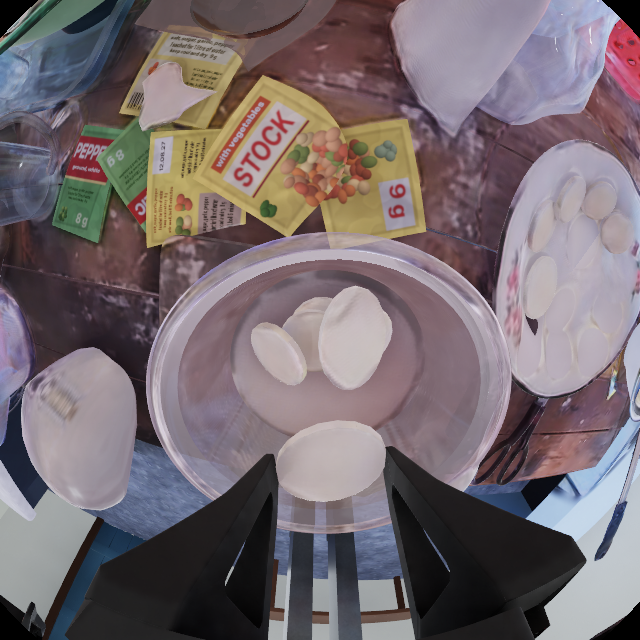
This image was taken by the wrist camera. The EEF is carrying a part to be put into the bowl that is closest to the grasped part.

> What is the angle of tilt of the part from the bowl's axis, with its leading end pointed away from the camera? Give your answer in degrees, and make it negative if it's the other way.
+3.7

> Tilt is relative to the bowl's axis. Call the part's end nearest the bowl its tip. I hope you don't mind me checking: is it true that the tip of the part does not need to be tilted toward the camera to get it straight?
No

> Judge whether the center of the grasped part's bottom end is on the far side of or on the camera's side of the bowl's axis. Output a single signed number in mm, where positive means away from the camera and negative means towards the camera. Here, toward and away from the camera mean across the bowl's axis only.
-8.8

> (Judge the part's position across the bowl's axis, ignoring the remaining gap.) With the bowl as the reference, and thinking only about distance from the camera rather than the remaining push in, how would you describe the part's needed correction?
Further from the camera
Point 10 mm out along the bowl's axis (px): (333, 457)
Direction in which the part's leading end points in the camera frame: [-0.01, -0.29, 0.96]
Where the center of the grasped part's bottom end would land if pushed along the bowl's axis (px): (328, 427)
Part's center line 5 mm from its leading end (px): (330, 469)
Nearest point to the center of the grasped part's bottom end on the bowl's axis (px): (334, 474)
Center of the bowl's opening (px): (332, 441)
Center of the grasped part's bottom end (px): (330, 460)
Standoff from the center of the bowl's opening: 19.7 mm
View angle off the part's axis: 44.2°
